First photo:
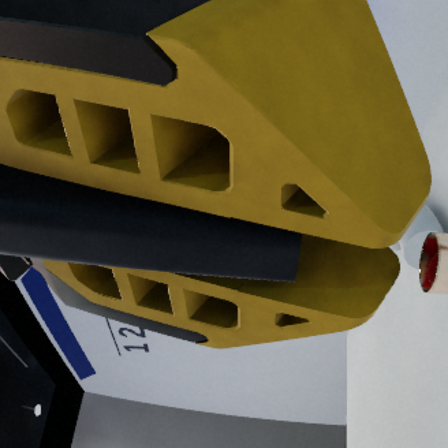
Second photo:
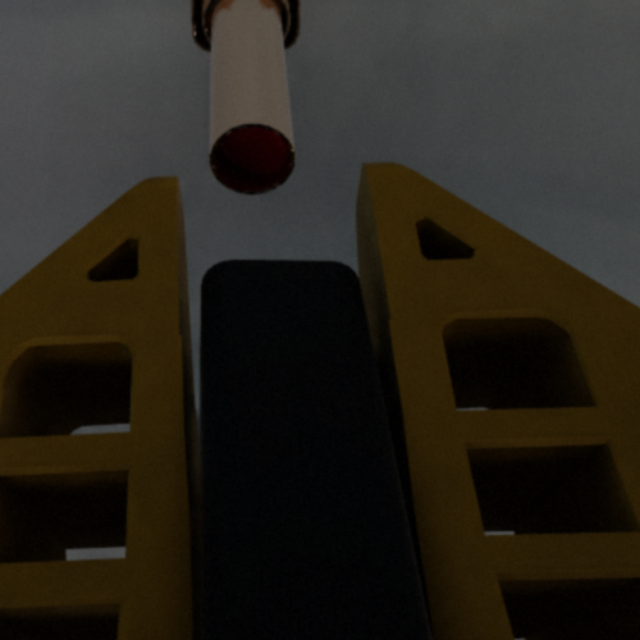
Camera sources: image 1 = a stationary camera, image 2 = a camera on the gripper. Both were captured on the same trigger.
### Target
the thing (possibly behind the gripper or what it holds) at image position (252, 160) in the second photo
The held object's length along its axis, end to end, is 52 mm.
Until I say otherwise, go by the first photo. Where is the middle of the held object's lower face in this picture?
(299, 223)

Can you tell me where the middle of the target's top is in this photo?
(428, 262)

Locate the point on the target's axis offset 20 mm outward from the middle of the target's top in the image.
(294, 247)

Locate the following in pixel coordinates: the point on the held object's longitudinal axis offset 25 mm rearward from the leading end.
(139, 211)

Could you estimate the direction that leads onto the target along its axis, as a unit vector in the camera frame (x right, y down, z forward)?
[0.99, 0.12, 0.09]

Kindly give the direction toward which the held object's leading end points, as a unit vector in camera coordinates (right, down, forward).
[0.99, 0.08, 0.11]

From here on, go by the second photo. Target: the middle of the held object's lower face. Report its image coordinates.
(278, 323)

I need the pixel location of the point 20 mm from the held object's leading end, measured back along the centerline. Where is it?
(293, 481)

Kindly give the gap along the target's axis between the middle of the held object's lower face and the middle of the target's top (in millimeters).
19.4

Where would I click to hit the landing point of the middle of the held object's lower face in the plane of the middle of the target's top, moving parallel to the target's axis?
(270, 205)

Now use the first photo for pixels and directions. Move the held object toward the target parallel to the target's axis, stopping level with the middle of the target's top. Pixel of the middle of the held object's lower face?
(420, 237)

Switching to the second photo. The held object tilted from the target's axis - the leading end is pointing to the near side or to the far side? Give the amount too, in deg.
2 degrees to the far side

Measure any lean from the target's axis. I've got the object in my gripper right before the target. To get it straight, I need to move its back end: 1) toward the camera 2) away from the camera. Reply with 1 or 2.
2

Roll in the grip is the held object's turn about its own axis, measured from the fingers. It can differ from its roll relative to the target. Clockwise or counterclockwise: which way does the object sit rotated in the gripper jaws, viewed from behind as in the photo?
Clockwise

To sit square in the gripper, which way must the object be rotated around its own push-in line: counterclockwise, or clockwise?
It must be rotated counterclockwise, by 4 degrees.

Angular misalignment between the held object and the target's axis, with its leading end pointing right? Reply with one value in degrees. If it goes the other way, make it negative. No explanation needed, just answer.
-1

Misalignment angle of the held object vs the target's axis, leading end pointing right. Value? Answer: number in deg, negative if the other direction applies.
-1

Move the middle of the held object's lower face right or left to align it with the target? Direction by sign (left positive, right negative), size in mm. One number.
1.7

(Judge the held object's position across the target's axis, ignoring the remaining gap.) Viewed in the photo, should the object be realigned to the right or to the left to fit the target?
Left

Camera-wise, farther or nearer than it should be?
Farther

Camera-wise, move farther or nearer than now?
Nearer
